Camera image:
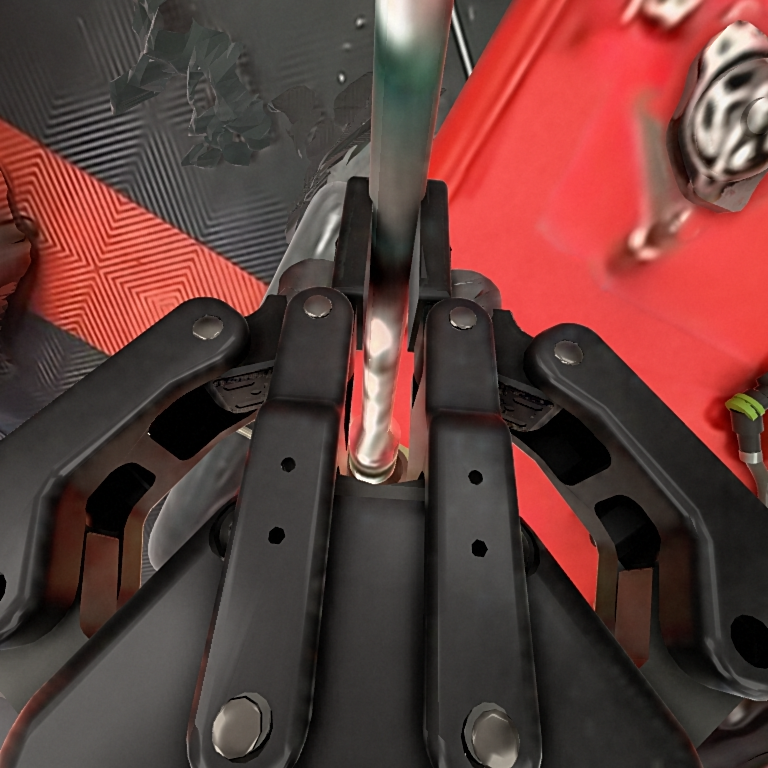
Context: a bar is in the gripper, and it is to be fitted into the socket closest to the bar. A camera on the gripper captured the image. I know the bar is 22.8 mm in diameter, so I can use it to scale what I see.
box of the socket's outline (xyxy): [348, 446, 403, 492]

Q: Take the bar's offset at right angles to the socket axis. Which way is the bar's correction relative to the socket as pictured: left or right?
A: Right

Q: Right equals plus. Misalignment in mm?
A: -2 mm

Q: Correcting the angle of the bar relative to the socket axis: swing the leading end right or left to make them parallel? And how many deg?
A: 4 deg right
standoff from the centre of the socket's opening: 4 mm
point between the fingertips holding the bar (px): (394, 213)

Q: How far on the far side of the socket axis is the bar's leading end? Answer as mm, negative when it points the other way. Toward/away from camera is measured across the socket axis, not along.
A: +1
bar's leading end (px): (372, 462)
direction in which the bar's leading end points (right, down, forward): [-0.06, 0.61, 0.79]
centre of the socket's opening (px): (375, 468)

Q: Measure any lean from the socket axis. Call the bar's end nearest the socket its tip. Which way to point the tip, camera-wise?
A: Toward the camera.

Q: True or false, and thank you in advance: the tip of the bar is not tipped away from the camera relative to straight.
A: False
